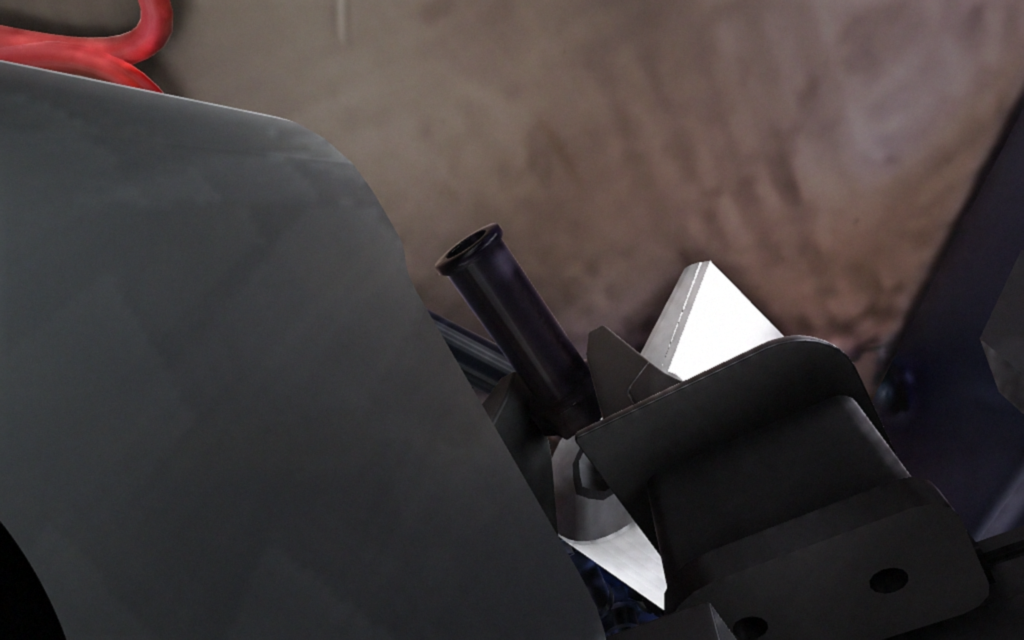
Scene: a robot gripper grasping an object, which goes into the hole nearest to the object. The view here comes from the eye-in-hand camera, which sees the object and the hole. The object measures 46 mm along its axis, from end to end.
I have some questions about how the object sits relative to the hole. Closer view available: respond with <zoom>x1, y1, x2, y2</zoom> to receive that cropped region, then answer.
<zoom>330, 180, 740, 590</zoom>
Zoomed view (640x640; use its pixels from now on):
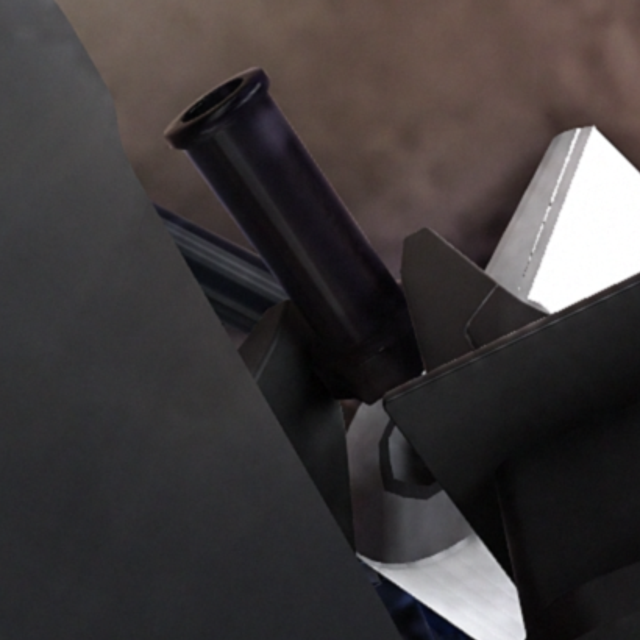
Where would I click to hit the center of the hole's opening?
[441, 420]
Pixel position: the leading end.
[392, 360]
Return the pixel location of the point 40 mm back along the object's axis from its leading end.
[237, 137]
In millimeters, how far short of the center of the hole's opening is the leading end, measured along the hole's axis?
9.8 mm
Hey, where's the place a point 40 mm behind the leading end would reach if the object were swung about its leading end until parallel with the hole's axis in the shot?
[182, 190]
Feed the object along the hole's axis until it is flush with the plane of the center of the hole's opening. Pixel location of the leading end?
[438, 397]
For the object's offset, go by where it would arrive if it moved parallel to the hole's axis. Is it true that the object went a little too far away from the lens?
Yes
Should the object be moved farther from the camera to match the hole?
No
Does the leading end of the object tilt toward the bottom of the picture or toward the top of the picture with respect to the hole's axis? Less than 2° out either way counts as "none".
down
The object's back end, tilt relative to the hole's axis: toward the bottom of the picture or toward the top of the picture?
up
